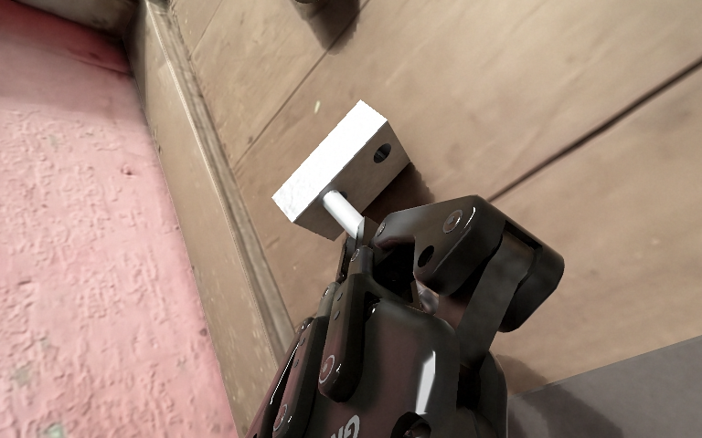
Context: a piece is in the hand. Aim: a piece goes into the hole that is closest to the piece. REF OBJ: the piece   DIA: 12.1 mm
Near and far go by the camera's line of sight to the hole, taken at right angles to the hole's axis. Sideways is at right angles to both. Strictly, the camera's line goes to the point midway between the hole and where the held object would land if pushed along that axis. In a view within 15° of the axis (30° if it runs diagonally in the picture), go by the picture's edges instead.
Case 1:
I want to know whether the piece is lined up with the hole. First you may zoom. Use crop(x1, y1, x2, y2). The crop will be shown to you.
crop(290, 150, 390, 250)
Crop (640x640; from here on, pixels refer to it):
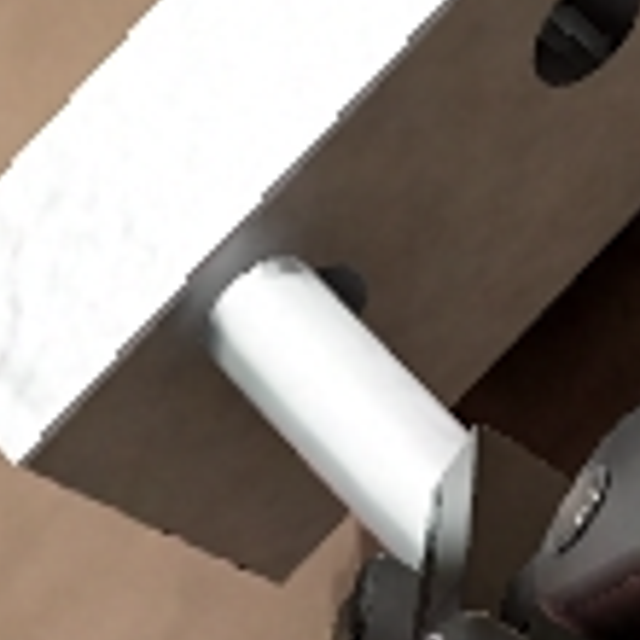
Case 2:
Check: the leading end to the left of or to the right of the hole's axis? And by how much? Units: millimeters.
2.9 mm left
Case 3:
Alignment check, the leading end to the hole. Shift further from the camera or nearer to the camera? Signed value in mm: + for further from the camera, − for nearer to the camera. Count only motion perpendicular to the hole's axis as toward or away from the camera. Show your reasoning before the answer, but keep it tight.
Leading end at (253, 306), hole at (310, 322)
Gap along the axis ≈ 0.6 mm
Pushed straight in, it lands at (249, 302)
Its miss has a component of 56.6 px nearer to the camera
Scale that way ≈ 5.74 px/mm
Offset = 56.6 / 5.74 = 9.9 mm
Answer: 9.9
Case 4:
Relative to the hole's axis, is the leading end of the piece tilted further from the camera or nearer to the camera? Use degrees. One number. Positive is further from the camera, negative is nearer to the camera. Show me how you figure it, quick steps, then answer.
Leading end at (253, 306)
20 mm back along its center line: (390, 451)
If it were straight, that would be at (384, 444)
The difference has a component of 10.7 px further from the camera
At about 5.33 px/mm, that's 10.7 / 5.33 = 2.0 mm
Its tail end leans asin(2.0 / 20) = 6° that way, so its leading end points nearer to the camera
Answer: -6
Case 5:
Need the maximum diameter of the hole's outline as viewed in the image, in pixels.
145
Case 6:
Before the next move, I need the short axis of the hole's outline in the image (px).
77
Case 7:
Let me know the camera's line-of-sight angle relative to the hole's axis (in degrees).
58
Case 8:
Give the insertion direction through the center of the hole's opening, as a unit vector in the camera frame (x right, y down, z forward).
[-0.61, -0.64, 0.47]
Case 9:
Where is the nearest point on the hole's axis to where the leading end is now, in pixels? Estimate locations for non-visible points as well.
(314, 325)
